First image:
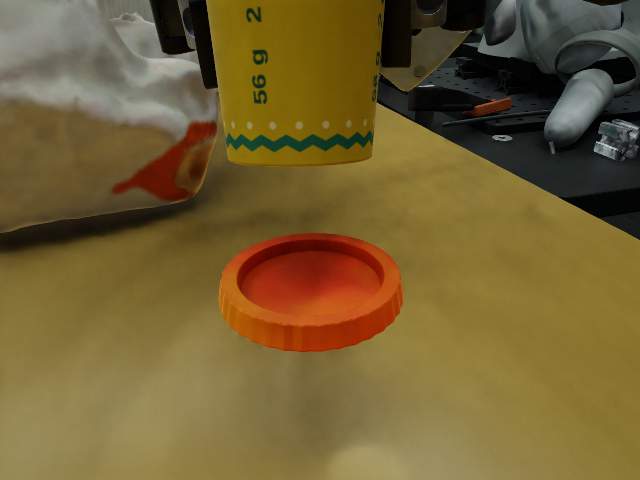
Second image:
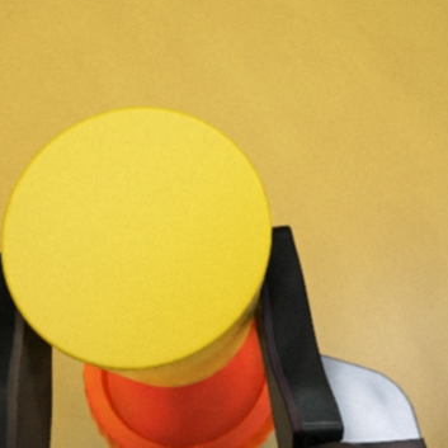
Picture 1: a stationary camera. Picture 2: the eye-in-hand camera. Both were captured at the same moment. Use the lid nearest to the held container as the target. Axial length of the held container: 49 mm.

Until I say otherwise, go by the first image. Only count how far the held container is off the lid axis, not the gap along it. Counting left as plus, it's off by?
1.6 mm
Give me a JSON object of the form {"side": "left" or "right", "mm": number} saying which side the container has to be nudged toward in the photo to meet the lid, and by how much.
{"side": "right", "mm": 1.6}
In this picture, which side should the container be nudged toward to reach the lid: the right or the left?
It should be nudged toward the right.
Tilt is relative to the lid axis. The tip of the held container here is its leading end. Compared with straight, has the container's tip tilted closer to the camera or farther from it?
Closer to the camera.
